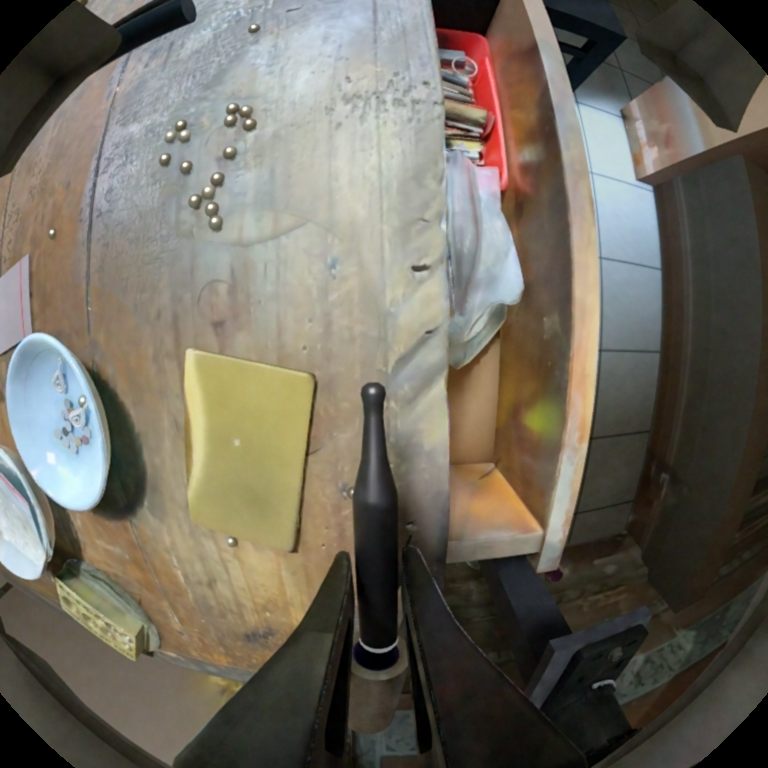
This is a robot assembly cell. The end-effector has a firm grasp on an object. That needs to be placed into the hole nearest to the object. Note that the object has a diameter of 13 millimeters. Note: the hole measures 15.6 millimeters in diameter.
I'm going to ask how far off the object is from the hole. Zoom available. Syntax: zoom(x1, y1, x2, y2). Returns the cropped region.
zoom(290, 530, 490, 730)
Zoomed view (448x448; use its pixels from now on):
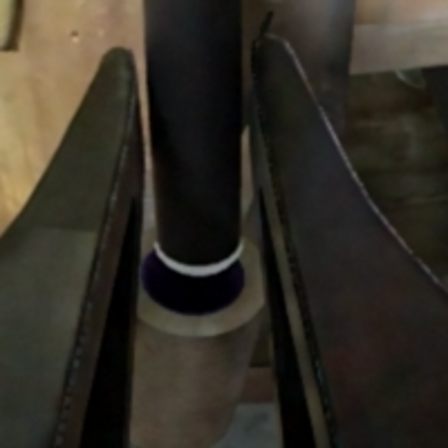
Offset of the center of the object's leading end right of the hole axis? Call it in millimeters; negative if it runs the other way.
0
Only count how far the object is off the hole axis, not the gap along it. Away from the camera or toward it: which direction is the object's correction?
Away from the camera.
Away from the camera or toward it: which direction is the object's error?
Toward the camera.
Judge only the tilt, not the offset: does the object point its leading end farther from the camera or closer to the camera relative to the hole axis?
closer
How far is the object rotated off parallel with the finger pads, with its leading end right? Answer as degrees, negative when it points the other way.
0
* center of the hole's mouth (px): (193, 275)
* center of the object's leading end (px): (199, 253)
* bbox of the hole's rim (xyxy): [145, 240, 240, 312]
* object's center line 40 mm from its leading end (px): (193, 47)
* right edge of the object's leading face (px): (239, 254)
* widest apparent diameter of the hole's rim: 95 px
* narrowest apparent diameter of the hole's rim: 71 px
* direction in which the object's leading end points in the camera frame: [0.01, 1.00, 0.06]
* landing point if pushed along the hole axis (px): (194, 289)
